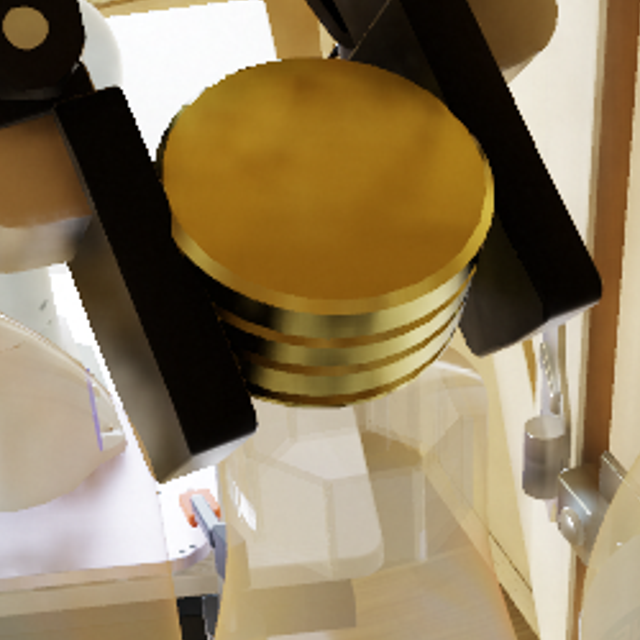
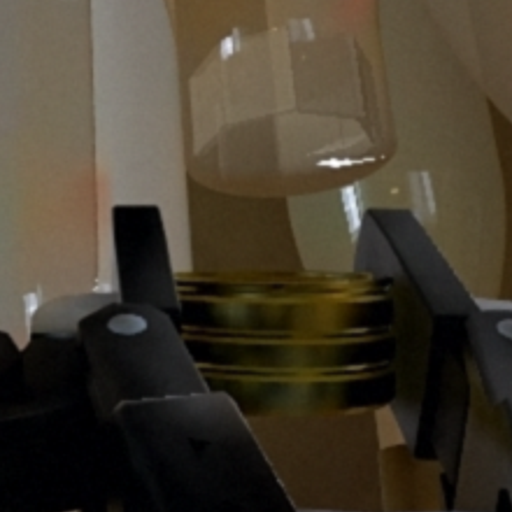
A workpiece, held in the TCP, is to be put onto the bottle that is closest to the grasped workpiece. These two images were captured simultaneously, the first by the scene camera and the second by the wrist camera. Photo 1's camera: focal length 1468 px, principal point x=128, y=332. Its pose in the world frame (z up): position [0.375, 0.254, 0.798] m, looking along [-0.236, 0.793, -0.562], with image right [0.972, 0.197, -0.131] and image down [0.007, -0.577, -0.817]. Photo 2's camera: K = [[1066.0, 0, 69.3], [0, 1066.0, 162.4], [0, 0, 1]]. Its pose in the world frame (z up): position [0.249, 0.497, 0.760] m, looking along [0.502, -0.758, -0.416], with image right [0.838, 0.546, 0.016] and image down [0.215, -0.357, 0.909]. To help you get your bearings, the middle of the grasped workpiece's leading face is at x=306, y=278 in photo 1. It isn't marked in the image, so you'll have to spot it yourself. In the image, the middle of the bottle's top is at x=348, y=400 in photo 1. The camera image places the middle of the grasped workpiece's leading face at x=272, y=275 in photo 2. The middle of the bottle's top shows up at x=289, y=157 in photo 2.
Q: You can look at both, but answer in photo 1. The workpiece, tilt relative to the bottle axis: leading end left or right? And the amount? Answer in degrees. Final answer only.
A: 9 deg left
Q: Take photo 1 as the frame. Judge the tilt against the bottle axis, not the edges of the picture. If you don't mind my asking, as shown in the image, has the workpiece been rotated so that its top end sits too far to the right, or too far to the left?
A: Its top end sits 9° too far to the right.
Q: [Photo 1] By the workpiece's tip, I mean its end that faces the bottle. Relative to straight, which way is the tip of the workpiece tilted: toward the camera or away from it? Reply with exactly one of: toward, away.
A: away
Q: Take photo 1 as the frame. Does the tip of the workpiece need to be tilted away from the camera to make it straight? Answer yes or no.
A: no
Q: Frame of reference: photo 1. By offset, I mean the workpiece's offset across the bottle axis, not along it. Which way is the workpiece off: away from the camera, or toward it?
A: toward
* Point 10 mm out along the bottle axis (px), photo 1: x=344, y=331
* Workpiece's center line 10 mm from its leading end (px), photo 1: x=315, y=220
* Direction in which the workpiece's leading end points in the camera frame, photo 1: [0.00, 0.58, 0.82]
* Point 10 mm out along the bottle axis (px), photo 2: x=296, y=217
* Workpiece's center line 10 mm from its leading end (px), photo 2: x=273, y=343
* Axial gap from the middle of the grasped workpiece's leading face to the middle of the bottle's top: 19 mm
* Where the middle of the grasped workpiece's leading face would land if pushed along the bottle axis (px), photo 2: x=260, y=158
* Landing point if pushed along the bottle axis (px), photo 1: x=316, y=414
